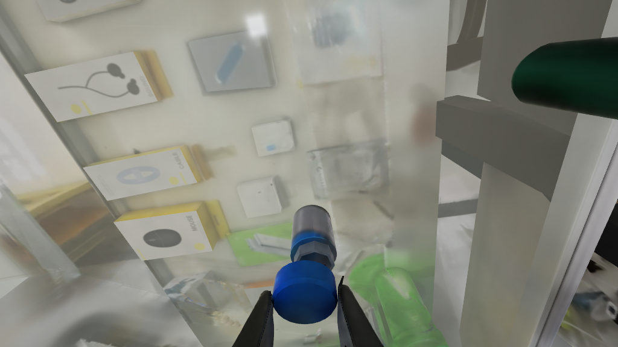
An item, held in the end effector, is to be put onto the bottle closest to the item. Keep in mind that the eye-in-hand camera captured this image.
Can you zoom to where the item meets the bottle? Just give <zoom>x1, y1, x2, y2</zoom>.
<zoom>240, 190, 360, 310</zoom>
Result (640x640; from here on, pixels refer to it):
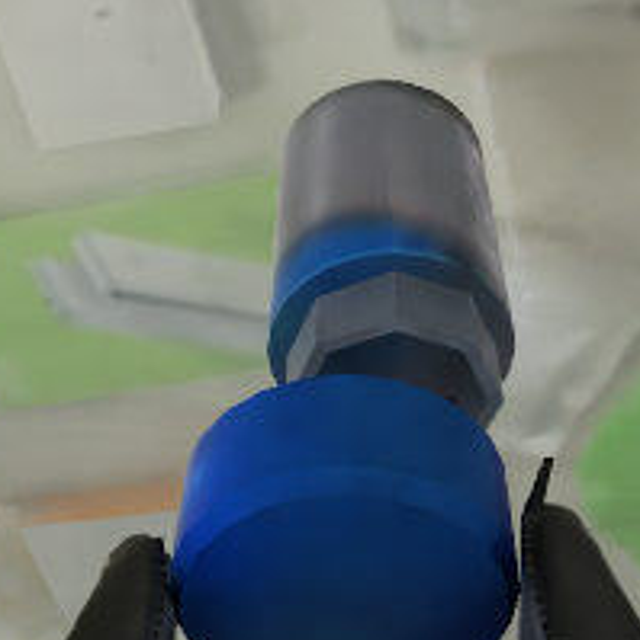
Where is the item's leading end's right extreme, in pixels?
[508, 491]
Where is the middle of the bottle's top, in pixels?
[394, 402]
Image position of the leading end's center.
[345, 495]
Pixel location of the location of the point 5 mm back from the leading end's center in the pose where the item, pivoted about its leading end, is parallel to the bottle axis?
[346, 551]
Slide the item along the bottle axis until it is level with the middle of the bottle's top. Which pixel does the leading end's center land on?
[344, 340]
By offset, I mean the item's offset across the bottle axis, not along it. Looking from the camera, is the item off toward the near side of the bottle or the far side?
Near side
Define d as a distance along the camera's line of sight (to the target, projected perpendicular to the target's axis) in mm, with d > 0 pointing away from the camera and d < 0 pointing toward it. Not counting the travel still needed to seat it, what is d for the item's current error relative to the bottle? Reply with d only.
-8.2
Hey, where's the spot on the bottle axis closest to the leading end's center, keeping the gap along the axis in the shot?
[403, 562]
